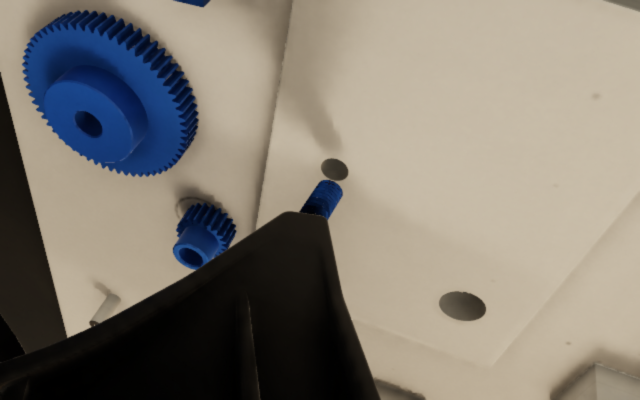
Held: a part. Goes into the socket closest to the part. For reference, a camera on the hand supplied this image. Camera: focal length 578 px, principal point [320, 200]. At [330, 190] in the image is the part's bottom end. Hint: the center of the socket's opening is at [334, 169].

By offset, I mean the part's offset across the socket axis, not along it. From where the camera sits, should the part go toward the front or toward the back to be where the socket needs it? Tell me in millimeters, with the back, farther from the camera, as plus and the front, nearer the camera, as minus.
+2 mm
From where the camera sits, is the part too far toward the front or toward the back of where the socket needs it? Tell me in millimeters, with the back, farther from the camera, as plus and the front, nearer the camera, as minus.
-2 mm
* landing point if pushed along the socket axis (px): [340, 166]
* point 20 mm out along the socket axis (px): [316, 211]
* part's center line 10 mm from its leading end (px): [317, 210]
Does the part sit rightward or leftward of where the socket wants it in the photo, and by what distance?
Rightward, 1 mm
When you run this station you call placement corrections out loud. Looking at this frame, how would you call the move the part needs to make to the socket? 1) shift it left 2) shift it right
1
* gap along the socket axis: 12 mm
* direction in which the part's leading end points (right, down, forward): [0.39, -0.60, 0.70]
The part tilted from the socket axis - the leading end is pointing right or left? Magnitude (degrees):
right, 6.7°
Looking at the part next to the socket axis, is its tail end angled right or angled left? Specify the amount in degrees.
left, 6.7°
